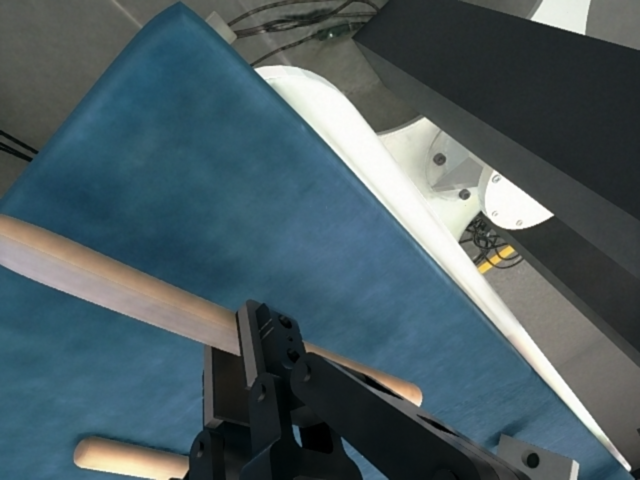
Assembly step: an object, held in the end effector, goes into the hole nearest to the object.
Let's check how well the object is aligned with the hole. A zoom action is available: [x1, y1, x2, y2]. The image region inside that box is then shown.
[330, 250, 560, 480]
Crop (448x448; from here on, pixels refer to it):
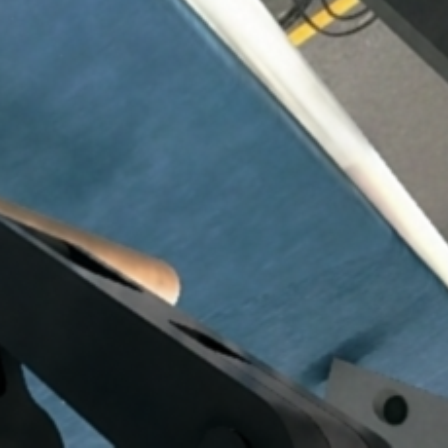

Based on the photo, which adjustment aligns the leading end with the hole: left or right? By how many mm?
3.0 mm right

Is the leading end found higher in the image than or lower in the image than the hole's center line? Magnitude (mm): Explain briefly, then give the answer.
Leading end at (164, 289), hole at (390, 406)
Gap along the axis ≈ 237.5 mm
Pushed straight in, it lands at (386, 417)
Its miss has a component of 10.1 px down in the image
Scale that way ≈ 2.45 px/mm
Offset = 10.1 / 2.45 = 4.1 mm
Answer: 4.1 mm lower

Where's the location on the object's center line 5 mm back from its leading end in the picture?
(153, 285)

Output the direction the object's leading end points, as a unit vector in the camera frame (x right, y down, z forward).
[0.70, 0.44, 0.56]

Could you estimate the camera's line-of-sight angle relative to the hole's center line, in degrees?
15

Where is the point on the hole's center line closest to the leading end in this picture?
(171, 272)
